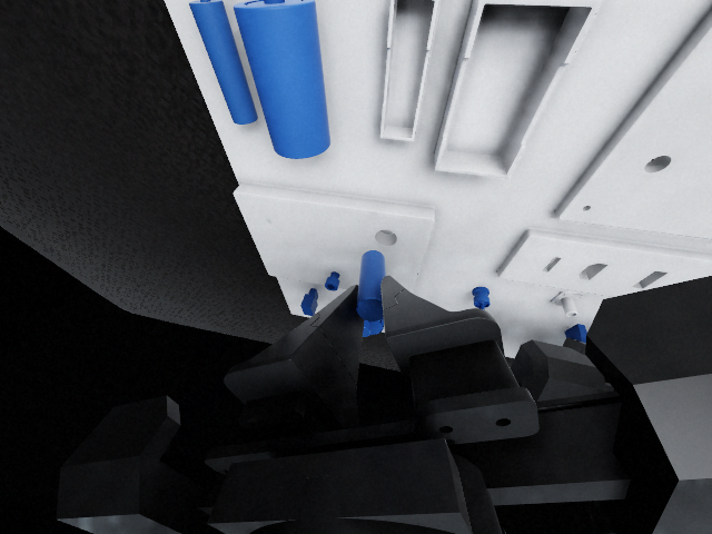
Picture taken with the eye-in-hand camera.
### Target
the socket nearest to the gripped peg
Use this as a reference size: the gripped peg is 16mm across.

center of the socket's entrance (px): x=385, y=238
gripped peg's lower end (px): x=373, y=260
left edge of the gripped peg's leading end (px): x=361, y=258
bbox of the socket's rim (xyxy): [374, 230, 396, 246]
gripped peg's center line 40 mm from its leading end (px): x=372, y=298
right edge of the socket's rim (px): x=396, y=240
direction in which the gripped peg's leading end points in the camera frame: [0.06, -0.53, 0.85]
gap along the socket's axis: 31 mm
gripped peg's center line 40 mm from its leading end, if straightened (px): x=361, y=313
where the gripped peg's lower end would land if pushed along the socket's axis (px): x=380, y=228
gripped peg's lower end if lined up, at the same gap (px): x=379, y=270
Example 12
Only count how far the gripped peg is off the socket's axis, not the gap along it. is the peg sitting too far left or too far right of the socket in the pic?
too far left
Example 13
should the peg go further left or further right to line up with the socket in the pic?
further right
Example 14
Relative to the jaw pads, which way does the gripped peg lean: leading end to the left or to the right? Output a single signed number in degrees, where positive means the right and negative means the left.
-0.1
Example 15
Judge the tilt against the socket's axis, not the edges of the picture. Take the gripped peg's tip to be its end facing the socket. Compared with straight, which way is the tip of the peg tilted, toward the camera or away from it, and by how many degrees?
Away from the camera, 19.9°
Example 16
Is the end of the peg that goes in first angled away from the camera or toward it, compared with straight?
away
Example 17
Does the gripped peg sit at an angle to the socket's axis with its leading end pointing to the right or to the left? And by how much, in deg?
left, 6.4°
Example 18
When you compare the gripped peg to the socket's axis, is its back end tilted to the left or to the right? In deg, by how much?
right, 6.4°
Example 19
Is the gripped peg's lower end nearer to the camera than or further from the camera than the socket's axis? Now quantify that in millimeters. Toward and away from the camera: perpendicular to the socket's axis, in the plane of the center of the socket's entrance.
nearer, 9 mm
